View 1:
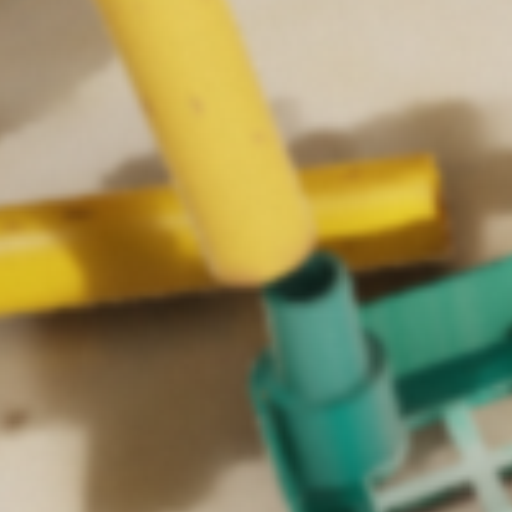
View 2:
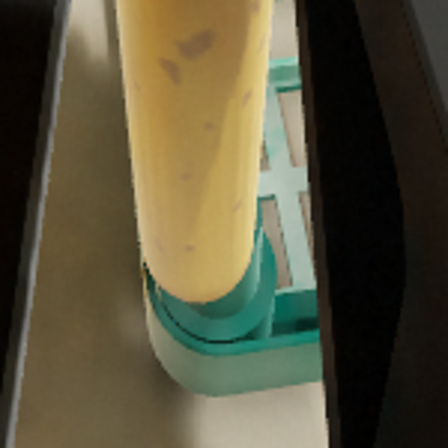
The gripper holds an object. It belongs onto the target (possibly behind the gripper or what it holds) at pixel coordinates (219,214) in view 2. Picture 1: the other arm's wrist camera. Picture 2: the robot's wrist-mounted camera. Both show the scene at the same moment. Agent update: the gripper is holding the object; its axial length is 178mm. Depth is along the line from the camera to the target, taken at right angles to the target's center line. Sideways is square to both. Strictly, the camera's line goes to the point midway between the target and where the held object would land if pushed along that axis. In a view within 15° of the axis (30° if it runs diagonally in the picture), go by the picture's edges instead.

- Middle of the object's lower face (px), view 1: (263, 247)
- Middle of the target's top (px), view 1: (304, 279)
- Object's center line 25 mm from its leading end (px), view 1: (220, 141)
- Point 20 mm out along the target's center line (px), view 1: (285, 194)
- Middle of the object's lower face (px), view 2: (197, 235)
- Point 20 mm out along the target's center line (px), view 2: (222, 159)
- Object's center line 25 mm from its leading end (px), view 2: (196, 184)
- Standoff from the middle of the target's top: 5.9 mm
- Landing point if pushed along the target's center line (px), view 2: (196, 250)
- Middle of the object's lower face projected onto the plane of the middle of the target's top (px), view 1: (269, 271)

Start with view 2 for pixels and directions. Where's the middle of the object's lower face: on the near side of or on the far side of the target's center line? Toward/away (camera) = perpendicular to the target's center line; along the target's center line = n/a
Near side

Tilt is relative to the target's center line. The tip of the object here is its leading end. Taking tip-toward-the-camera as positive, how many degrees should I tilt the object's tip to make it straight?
7 degrees

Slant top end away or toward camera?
away
